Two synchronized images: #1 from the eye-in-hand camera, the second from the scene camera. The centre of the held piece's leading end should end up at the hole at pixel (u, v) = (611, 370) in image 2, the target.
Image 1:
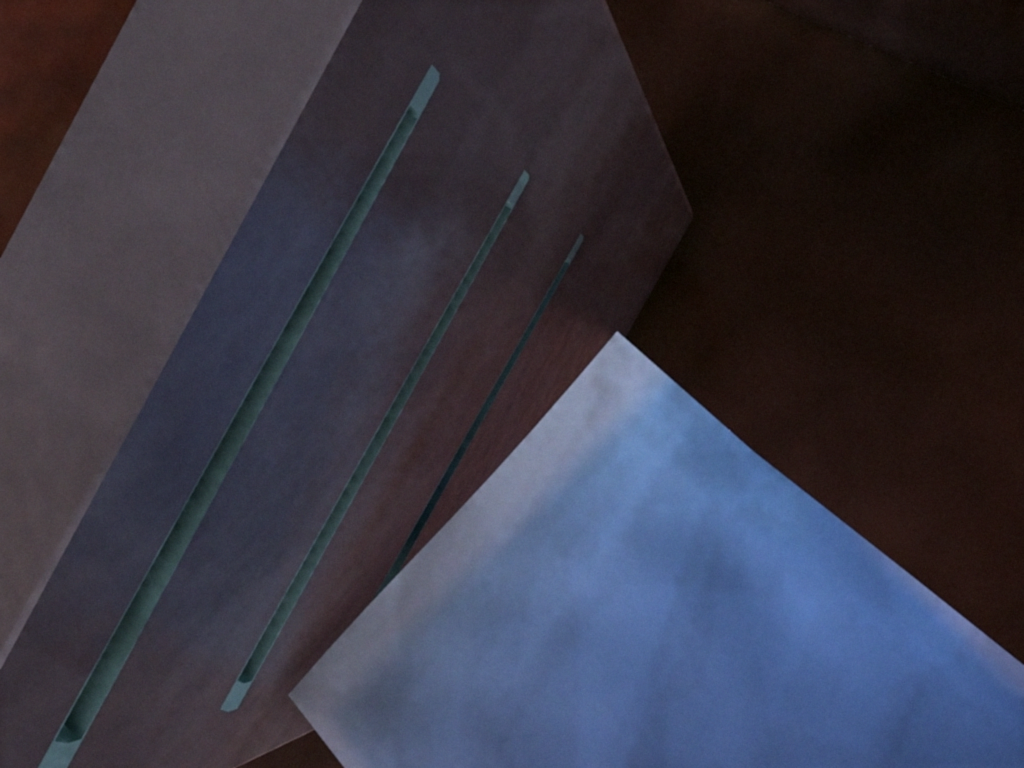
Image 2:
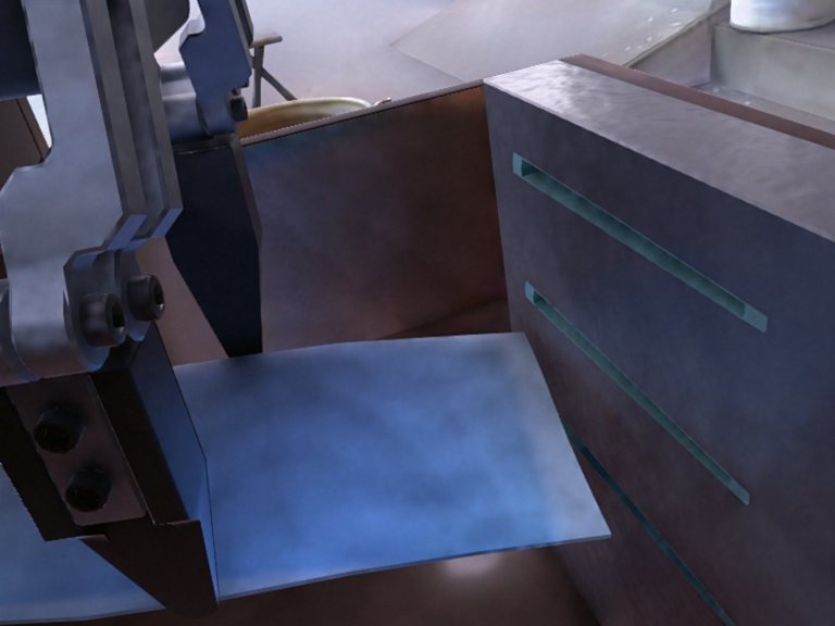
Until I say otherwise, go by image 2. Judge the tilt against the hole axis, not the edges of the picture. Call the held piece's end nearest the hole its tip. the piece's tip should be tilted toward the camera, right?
no
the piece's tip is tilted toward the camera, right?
yes
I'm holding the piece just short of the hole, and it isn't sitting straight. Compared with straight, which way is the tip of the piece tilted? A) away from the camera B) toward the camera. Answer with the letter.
B
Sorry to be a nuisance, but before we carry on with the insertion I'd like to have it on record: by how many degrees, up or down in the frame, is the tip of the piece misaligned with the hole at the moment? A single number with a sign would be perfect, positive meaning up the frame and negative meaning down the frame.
-13°
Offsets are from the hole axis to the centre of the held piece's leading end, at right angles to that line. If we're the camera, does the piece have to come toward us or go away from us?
toward us
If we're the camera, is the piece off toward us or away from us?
away from us
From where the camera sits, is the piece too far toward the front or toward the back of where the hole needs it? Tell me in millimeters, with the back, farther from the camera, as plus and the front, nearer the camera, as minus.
+11.6 mm
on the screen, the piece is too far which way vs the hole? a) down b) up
a
